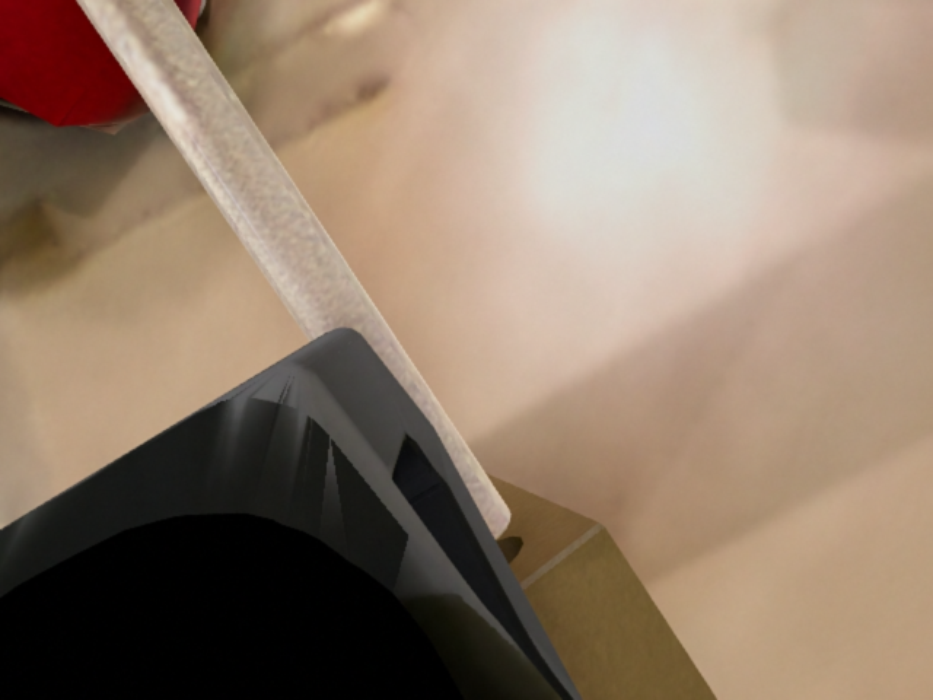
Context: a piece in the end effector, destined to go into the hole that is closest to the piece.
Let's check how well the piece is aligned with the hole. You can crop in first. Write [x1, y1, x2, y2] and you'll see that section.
[430, 470, 600, 640]
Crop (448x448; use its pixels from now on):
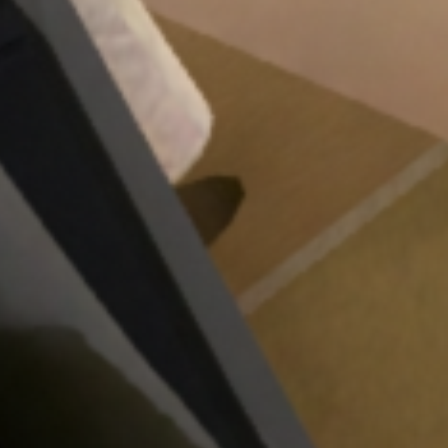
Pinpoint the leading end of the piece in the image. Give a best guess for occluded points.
(141, 170)
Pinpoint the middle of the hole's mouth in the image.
(144, 249)
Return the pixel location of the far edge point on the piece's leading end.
(122, 142)
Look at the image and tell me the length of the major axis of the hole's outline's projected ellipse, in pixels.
239 px
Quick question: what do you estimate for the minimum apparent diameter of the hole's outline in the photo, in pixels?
77 px
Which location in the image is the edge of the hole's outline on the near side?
(166, 283)
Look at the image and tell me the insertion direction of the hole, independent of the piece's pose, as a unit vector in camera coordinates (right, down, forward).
[0.54, 0.83, 0.15]
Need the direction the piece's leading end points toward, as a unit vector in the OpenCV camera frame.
[0.53, 0.82, 0.23]
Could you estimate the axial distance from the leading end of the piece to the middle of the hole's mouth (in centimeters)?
0.15 cm
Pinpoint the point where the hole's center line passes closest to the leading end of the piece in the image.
(121, 215)
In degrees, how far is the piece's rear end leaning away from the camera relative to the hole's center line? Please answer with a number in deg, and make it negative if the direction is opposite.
-5
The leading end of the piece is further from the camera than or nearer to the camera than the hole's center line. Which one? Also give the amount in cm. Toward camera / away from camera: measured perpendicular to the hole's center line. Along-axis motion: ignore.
Further, 0.31 cm
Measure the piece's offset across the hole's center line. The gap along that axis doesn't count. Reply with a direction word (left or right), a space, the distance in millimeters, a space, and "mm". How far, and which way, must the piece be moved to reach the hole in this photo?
left 1.6 mm
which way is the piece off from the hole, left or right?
right
